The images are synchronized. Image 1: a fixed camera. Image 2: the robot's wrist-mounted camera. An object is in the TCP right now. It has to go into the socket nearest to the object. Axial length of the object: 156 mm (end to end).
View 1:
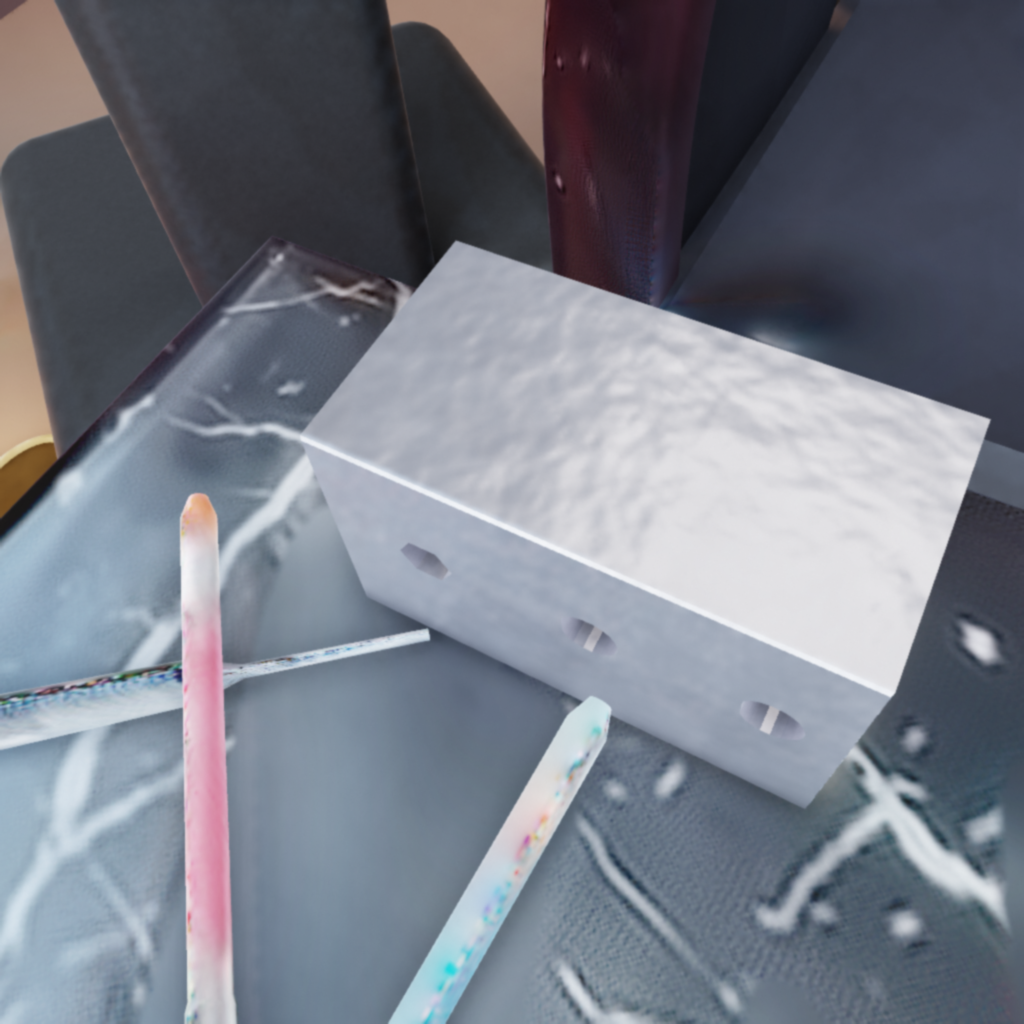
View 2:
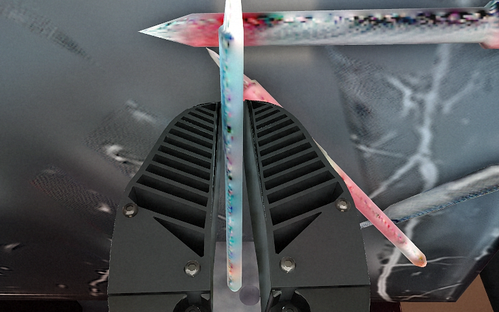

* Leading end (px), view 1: (600, 703)
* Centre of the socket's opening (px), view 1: (587, 636)
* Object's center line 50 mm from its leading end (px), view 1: (428, 1003)
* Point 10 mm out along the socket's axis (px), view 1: (560, 686)
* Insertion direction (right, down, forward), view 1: [0.48, -0.76, 0.44]
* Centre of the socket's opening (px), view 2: (250, 295)
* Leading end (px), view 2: (234, 287)
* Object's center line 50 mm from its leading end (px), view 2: (234, 226)
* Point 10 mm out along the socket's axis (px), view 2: (249, 286)
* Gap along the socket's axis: 9.8 mm
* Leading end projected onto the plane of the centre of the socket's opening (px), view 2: (236, 296)
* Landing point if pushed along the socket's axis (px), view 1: (626, 653)

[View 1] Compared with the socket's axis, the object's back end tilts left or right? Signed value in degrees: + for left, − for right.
3

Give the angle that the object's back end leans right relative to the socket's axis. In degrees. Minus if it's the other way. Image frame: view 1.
-3

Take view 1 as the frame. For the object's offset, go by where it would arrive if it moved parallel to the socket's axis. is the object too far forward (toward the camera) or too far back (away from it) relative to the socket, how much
too far forward, 1.6 mm

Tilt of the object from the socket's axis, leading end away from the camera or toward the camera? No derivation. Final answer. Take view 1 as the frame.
Toward

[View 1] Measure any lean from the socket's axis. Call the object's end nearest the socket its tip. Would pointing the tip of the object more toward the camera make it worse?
Yes
